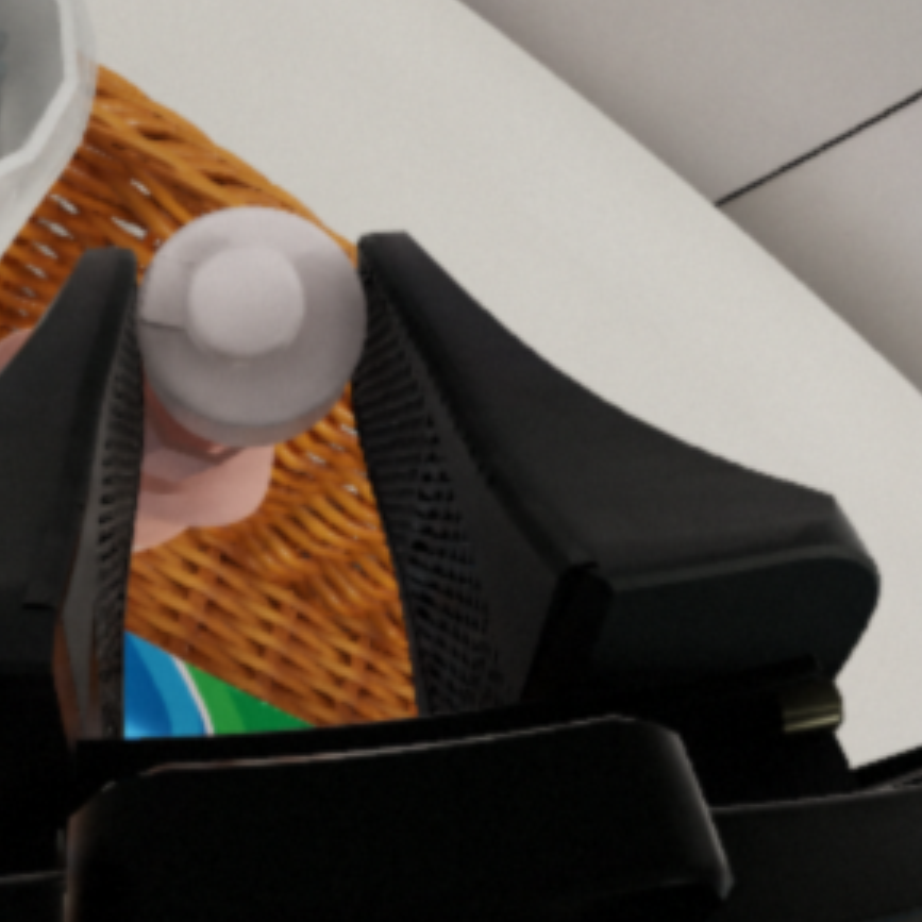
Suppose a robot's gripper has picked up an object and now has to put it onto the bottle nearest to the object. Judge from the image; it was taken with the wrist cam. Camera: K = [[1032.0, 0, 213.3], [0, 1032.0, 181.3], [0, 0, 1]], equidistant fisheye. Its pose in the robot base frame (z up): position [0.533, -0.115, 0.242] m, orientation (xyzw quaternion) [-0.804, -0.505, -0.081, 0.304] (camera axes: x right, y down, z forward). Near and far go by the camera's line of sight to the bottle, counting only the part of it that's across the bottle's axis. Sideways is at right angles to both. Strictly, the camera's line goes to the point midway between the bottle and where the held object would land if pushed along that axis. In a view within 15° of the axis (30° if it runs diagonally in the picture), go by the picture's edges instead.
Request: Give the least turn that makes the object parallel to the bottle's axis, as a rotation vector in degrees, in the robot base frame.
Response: [-23, 12, 0]

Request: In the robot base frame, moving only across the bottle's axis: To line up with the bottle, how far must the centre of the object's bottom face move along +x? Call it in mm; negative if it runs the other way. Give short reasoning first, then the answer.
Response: Move down in the image ≈ 2.0 mm, along [1.00, 0.02, 0.00]
Move farther from the camera ≈ -1.6 mm, along [-0.02, 1.00, 0.00]
x: 2.0 × 1.0 + -1.6 × -0.02 = 2.0 mm
So: 2.0

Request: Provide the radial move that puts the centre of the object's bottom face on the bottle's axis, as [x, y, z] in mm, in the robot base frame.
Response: [2.1, -1.5, 0.0]

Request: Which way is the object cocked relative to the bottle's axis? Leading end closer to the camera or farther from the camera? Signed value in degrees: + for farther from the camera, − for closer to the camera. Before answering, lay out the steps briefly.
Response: Leading end at (248, 347)
10 mm back along its center line: (250, 322)
If it were straight, that would be at (289, 322)
The difference has a component of 28.7 px closer to the camera
At about 7.35 px/mm, that's 28.7 / 7.35 = 3.9 mm
Its tail end leans asin(3.9 / 10) = 23° that way, so its leading end points farther from the camera
So: 23

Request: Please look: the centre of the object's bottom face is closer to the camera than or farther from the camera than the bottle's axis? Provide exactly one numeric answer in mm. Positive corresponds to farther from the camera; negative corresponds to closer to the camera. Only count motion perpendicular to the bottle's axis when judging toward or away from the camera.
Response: 1.6

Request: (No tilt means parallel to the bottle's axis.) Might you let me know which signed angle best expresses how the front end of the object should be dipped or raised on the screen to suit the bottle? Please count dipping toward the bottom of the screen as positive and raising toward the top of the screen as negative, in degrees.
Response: -13°

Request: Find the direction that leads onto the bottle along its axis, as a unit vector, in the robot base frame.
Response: [0.00, 0.00, -1.00]

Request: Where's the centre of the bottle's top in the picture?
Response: (206, 389)

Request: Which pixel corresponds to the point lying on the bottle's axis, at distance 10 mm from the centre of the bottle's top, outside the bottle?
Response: (241, 370)

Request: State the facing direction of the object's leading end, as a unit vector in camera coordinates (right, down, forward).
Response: [0.01, 0.42, 0.91]

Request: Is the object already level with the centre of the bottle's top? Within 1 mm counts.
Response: No

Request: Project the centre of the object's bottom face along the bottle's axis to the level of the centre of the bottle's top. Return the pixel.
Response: (207, 370)
